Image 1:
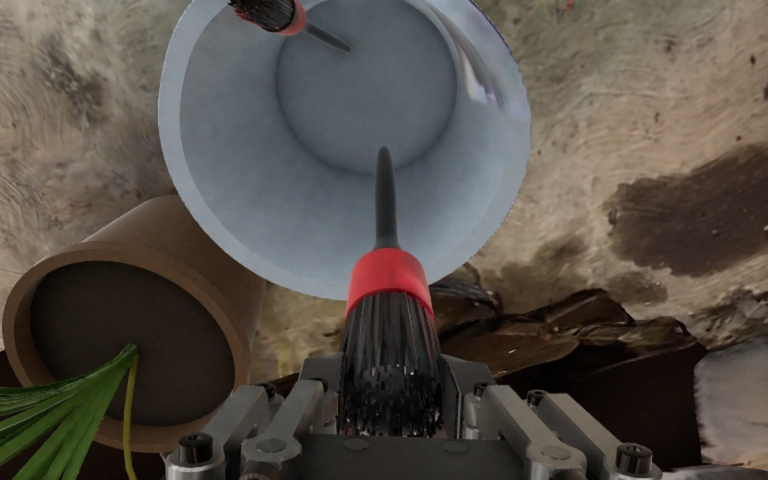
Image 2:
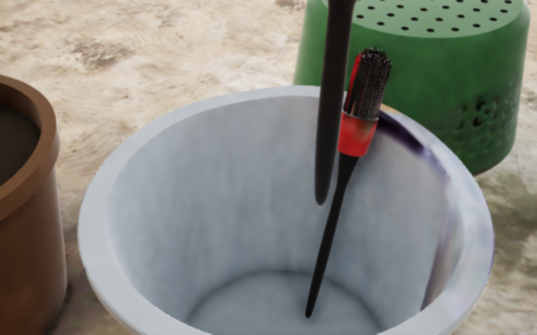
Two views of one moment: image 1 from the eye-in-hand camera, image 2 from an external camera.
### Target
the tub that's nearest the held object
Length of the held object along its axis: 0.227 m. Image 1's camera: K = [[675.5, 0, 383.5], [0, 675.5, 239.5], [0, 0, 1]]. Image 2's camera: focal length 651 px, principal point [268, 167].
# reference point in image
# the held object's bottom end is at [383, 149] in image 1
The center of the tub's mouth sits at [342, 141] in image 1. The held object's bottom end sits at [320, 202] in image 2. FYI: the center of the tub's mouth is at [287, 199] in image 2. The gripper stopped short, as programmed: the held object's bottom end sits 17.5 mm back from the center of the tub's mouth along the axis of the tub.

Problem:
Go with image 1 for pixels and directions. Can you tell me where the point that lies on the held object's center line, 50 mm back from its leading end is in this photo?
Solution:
[385, 184]
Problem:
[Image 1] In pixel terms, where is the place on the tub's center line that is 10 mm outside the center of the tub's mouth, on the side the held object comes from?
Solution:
[339, 146]
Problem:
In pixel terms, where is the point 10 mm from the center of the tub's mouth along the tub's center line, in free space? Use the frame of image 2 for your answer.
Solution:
[287, 186]
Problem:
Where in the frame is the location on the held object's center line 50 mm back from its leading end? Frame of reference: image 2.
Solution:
[328, 130]
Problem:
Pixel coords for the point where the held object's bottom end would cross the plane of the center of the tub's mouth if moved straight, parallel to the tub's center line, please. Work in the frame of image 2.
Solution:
[318, 227]
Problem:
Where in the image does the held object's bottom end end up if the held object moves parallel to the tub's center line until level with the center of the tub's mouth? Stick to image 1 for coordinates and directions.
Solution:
[386, 140]
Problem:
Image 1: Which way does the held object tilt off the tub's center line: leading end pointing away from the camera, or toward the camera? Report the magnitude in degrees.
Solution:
toward, 0.3°
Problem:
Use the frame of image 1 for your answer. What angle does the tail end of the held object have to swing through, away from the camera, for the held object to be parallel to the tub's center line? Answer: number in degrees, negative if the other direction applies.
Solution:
-0.3
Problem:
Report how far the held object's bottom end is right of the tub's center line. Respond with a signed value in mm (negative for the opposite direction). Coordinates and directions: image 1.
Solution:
+25.5
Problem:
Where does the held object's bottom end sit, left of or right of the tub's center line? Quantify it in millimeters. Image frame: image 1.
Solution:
right, 25.5 mm
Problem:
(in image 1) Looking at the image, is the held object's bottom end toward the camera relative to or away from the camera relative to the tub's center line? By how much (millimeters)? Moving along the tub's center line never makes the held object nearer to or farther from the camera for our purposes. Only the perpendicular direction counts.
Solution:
toward, 10.2 mm
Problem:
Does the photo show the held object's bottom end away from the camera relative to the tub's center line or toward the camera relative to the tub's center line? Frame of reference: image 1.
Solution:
toward
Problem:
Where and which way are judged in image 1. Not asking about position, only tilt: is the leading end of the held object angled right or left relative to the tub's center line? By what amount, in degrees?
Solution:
left, 5.9°
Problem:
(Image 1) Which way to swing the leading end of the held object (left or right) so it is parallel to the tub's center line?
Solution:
right
